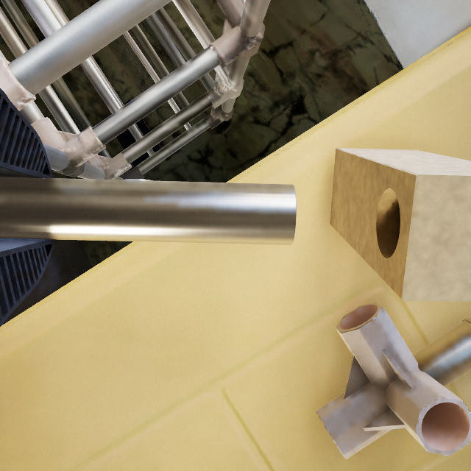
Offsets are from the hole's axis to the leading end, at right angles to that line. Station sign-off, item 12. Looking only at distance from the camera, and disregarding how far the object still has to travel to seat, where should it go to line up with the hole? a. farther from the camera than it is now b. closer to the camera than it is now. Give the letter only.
b

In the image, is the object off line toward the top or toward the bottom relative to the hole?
Toward the top

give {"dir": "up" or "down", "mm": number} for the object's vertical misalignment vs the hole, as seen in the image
{"dir": "up", "mm": 2.3}

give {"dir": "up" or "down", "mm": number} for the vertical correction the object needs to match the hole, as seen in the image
{"dir": "down", "mm": 2.3}
